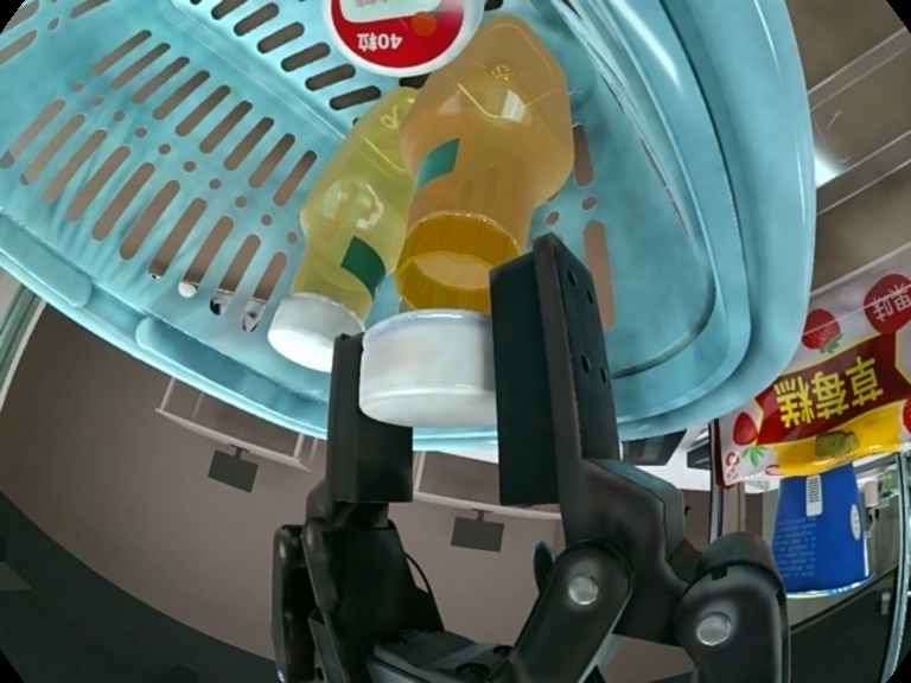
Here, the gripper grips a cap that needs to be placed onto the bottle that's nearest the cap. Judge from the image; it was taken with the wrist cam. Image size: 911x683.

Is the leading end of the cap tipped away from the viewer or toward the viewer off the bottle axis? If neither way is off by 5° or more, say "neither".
neither

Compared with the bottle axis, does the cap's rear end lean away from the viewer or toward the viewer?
away

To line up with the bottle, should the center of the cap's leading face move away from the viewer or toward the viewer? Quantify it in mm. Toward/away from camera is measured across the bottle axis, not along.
0.4 mm away

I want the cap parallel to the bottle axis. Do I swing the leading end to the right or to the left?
right
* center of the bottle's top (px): [454, 292]
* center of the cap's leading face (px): [443, 346]
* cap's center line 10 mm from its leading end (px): [443, 385]
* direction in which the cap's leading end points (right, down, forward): [-0.01, -0.92, 0.40]

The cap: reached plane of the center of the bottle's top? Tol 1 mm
no
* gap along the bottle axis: 16.3 mm
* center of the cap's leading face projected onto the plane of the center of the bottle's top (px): [454, 292]
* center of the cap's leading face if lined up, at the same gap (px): [442, 346]
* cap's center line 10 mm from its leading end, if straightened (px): [435, 383]
